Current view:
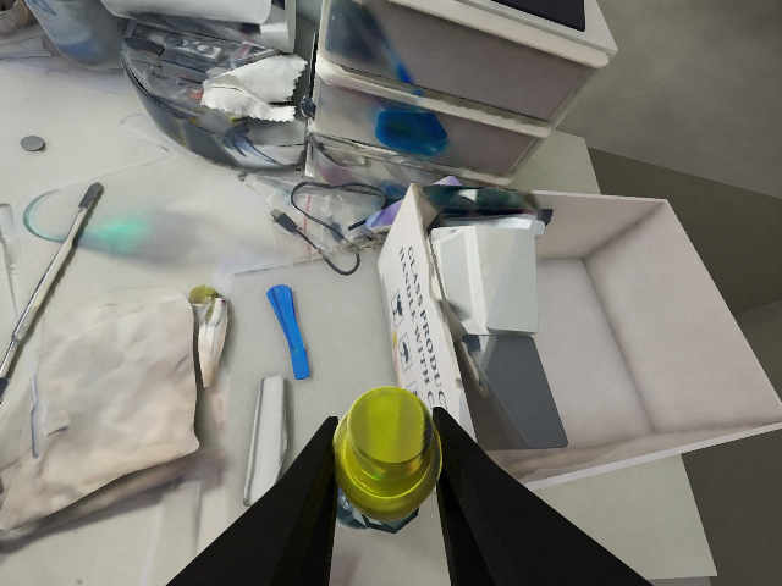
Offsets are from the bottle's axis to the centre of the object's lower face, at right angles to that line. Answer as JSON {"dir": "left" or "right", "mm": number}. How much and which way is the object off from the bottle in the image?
{"dir": "left", "mm": 4.3}
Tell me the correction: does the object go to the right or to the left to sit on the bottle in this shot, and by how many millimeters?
To the right, 4.3 millimeters
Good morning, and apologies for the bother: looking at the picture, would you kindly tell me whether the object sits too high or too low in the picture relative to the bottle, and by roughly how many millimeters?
Too high, by 7.5 mm
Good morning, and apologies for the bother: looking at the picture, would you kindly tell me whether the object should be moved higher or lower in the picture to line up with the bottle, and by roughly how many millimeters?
Lower, by 7.5 mm
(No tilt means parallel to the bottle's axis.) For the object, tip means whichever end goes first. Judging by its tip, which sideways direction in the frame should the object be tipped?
Left
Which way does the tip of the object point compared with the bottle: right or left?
Right
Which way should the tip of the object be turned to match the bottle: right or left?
Left
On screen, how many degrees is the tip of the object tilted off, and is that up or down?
8.8°, down
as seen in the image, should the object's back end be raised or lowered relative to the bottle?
it should be lowered.
